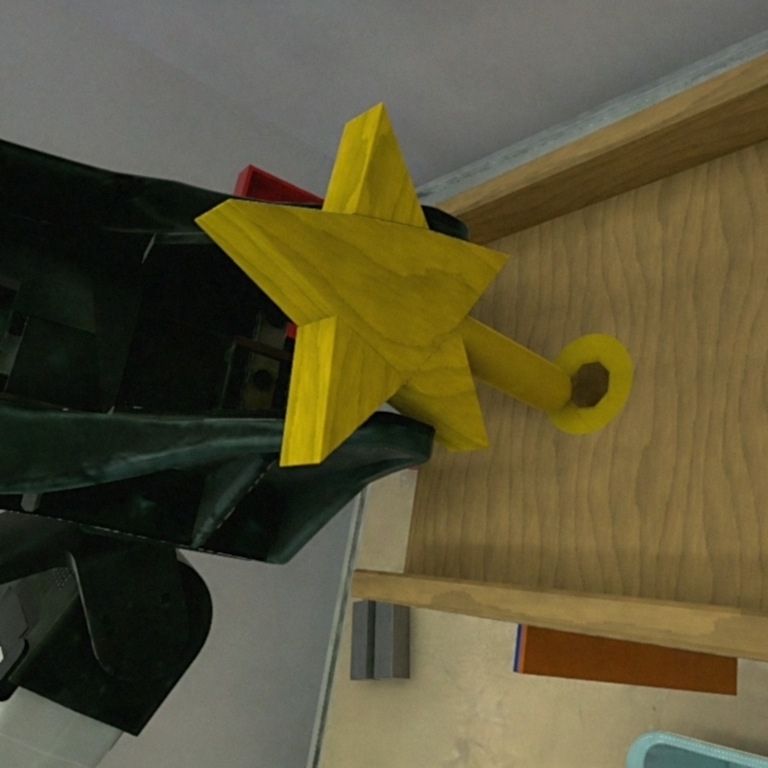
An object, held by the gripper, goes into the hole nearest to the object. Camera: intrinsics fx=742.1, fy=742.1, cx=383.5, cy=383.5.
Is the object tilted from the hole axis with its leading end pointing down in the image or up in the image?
Down
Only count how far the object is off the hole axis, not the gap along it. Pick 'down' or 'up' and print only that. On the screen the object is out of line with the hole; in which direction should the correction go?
up
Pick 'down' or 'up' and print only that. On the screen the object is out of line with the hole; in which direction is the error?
down
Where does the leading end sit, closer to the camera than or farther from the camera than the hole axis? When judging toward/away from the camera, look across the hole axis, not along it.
Farther
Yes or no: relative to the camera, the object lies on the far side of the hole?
Yes
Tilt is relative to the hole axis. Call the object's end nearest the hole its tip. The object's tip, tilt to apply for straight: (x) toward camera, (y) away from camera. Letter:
x
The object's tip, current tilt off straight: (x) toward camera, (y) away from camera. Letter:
y
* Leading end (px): [557, 392]
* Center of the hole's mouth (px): [585, 383]
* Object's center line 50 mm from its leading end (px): [405, 312]
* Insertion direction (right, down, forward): [0.76, 0.29, 0.58]
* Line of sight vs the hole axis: 41°
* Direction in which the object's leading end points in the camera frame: [0.72, 0.31, 0.62]
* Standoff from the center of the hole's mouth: 2.2 mm
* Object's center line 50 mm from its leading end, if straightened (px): [394, 318]
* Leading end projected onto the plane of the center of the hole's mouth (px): [563, 395]
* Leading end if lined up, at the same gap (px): [579, 380]
